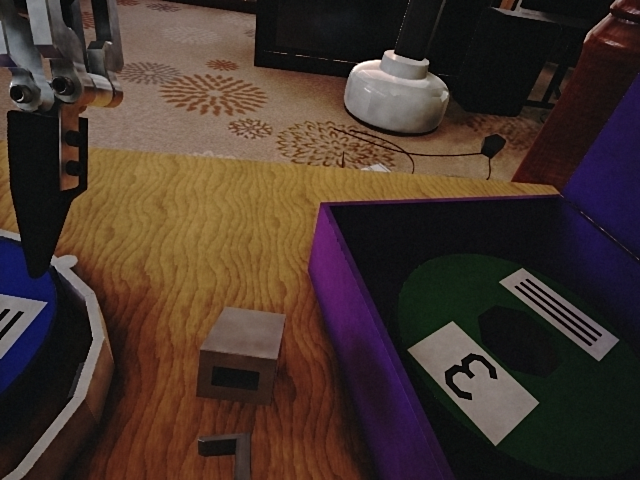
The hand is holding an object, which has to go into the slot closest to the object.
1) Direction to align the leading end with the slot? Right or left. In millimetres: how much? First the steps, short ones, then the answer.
Leading end at (225, 441), slot at (235, 378)
Gap along the axis ≈ 32.2 mm
Pushed straight in, it lands at (246, 374)
Its miss has a component of 9.4 px right
Scale that way ≈ 2.84 px/mm
Offset = 9.4 / 2.84 = 3.3 mm
Answer: Left, 3.3 mm
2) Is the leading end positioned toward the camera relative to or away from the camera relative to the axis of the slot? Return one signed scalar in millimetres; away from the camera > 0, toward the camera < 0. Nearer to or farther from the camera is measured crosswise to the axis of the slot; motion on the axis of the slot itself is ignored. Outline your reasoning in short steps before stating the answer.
Leading end at (225, 441), slot at (235, 378)
Gap along the axis ≈ 32.2 mm
Pushed straight in, it lands at (246, 374)
Its miss has a component of 7.5 px toward the camera
Scale that way ≈ 2.53 px/mm
Offset = 7.5 / 2.53 = 3.0 mm
Answer: -3.0
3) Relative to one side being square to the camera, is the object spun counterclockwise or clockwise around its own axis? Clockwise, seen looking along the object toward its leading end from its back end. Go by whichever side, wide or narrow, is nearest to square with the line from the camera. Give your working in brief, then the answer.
Across its leading end, its midline runs from (198, 443) to (251, 439)
Square to the camera, that would run from (198, 441) to (251, 440)
So it's rolled about 5° counterclockwise
Answer: Counterclockwise
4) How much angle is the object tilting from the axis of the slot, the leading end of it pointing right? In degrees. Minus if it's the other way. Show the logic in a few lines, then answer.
Leading end at (225, 441)
10 mm back along its center line: (222, 470)
If it were straight, that would be at (215, 470)
The difference has a component of 6.4 px right
At about 4.07 px/mm, that's 6.4 / 4.07 = 1.6 mm
Its back end leans asin(1.6 / 10) = 9° that way, so its leading end points left
Answer: -9
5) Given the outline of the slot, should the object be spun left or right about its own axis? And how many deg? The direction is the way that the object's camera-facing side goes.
Right, 5°
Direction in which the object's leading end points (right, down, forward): [-0.16, -0.23, 0.96]
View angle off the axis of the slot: 34°
